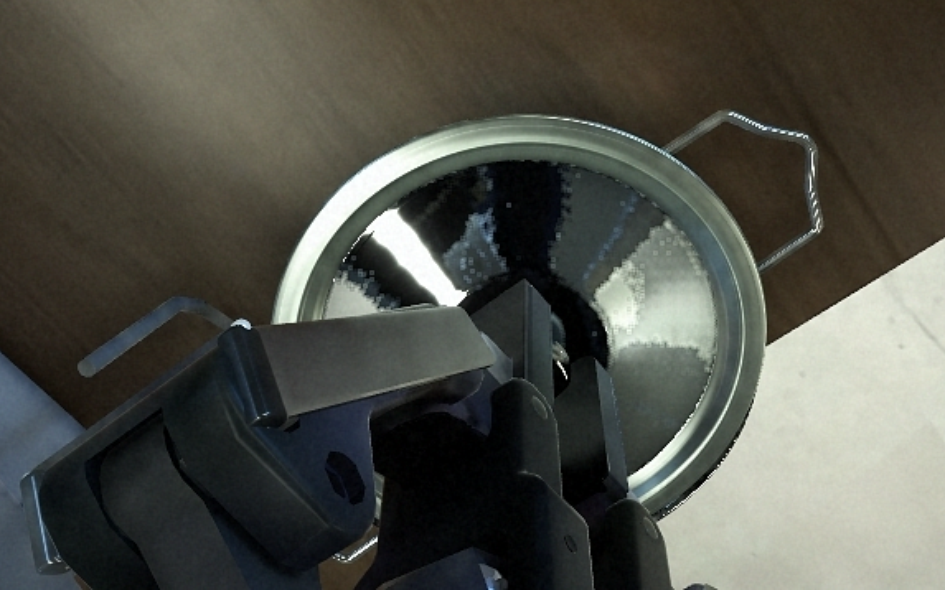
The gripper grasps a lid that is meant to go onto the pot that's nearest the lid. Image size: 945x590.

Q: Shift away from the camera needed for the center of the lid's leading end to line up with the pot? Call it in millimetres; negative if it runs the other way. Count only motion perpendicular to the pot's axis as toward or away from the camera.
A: 6.4
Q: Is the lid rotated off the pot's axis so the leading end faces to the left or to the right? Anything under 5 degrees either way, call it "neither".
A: neither
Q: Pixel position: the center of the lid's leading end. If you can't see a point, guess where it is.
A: (521, 345)
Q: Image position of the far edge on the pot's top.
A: (541, 563)
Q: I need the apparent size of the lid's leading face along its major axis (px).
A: 419 px
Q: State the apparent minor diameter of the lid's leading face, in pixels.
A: 366 px
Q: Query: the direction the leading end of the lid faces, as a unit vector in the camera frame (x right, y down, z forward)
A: [-0.07, -0.37, 0.93]
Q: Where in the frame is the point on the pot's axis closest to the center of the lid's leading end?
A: (522, 372)
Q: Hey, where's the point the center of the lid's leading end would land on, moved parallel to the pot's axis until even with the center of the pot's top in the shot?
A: (521, 343)
